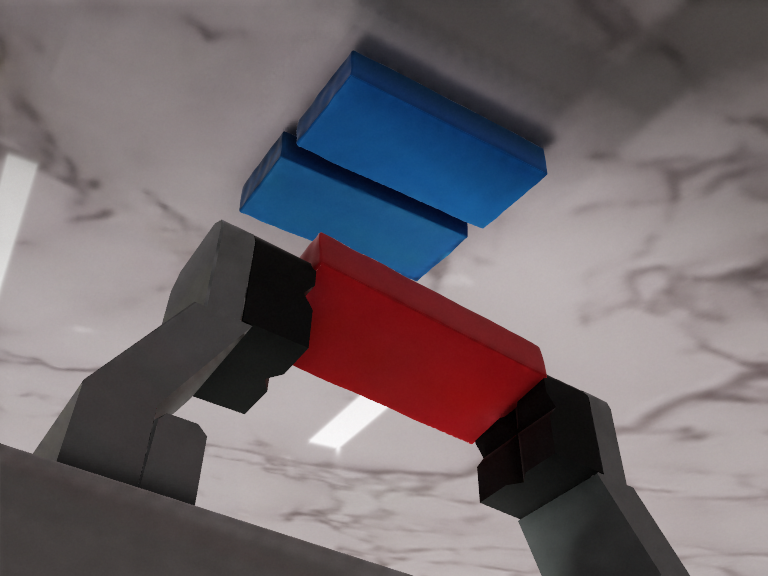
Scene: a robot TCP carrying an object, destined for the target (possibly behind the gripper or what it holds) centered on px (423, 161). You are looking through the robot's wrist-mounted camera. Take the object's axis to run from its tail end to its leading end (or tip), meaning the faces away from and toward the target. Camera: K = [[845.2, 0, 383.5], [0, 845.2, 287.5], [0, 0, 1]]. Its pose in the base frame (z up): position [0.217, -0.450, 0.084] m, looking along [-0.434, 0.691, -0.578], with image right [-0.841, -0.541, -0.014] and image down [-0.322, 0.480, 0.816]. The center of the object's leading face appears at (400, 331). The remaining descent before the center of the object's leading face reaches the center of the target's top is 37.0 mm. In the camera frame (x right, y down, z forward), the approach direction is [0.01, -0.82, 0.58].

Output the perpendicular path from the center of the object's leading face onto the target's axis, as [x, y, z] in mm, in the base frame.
[-3.4, -2.3, 0.0]

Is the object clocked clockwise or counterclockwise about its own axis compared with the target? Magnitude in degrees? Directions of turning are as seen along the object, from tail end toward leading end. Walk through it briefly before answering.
Across its leading end, its midline runs from (284, 273) to (502, 381)
Matched to the target, that would run from (280, 279) to (507, 377)
So it's rolled about 3° clockwise
=> Clockwise, 3°

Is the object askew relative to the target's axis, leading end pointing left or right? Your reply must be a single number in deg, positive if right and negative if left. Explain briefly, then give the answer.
Leading end at (400, 331)
10 mm back along its center line: (405, 376)
If it were straight, that would be at (400, 386)
The difference has a component of 5.2 px right
At about 6.63 px/mm, that's 5.2 / 6.63 = 0.8 mm
Its tail end leans asin(0.8 / 10) = 5° that way, so its leading end points left
=> -5

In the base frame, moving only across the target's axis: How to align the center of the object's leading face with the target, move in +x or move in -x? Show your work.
Move right ≈ 4.2 mm, along [-0.82, -0.57, 0.00]
Move away from the camera ≈ 0.1 mm, along [-0.57, 0.82, 0.00]
x: 4.2 × -0.82 + 0.1 × -0.57 = -3.5 mm
=> -x

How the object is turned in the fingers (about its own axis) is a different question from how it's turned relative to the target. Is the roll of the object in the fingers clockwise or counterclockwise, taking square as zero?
Clockwise

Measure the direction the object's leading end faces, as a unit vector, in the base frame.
[-0.08, 0.25, -0.97]

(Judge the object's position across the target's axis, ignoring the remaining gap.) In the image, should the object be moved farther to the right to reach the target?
Yes

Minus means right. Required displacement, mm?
-4.2 mm

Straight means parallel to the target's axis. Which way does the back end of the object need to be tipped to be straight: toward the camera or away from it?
The back end needs to be tipped away from the camera.
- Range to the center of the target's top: 15.7 cm
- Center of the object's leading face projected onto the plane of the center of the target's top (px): (401, 161)
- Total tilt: 15°
